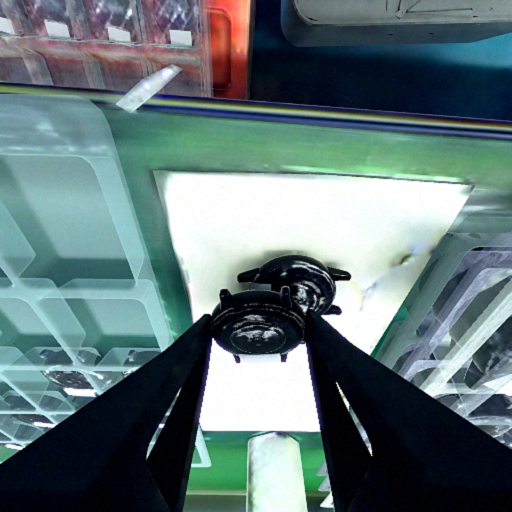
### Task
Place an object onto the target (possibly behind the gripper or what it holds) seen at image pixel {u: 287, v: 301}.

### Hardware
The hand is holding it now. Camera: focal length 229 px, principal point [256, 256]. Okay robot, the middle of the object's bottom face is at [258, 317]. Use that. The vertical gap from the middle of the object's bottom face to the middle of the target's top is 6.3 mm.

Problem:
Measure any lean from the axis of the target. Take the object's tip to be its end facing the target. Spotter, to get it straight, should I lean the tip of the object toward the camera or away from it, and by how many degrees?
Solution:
Away from the camera, 5°
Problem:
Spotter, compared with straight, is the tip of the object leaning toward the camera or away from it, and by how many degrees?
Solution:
Toward the camera, 5°
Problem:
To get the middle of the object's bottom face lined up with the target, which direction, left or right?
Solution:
right
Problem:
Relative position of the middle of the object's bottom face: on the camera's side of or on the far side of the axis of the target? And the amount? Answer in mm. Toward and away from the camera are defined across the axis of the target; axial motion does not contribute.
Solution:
3.4 mm to the far side
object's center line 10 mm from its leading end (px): [258, 336]
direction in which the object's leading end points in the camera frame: [0.01, -0.63, 0.77]
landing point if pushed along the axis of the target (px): [258, 308]
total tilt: 5°
